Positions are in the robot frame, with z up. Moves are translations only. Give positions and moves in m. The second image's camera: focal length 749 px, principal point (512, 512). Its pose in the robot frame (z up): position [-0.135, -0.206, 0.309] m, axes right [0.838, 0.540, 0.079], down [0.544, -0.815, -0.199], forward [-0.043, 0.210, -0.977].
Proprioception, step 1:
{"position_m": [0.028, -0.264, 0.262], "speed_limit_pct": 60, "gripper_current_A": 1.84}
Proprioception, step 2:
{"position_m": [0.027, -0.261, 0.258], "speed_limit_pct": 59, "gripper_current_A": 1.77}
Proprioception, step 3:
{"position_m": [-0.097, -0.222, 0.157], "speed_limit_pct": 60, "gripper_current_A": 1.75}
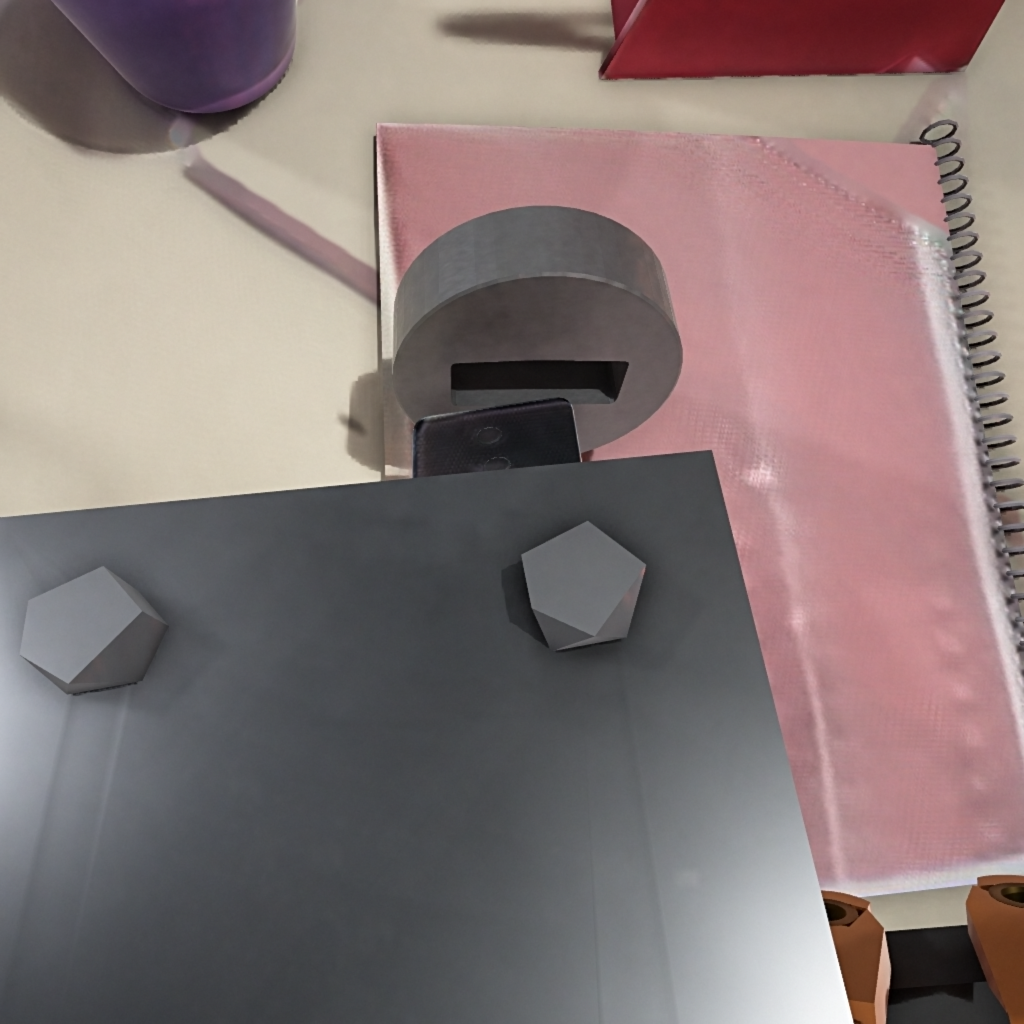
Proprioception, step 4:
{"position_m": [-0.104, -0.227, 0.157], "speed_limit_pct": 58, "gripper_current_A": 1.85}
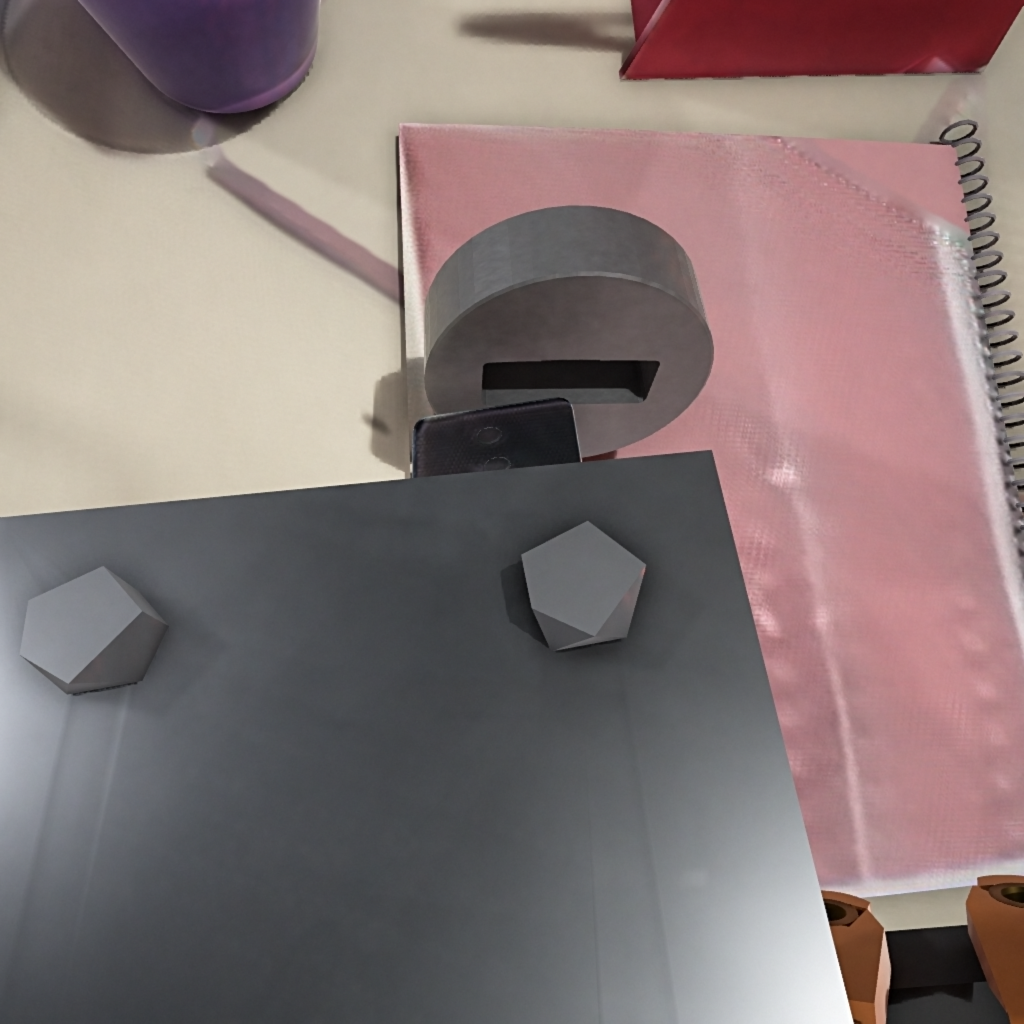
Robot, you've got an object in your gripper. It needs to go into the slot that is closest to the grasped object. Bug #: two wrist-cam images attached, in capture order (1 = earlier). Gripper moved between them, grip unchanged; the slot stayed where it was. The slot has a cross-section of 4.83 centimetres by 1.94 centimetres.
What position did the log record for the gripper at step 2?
[0.027, -0.261, 0.258]
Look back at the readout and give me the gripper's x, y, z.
[-0.104, -0.227, 0.157]
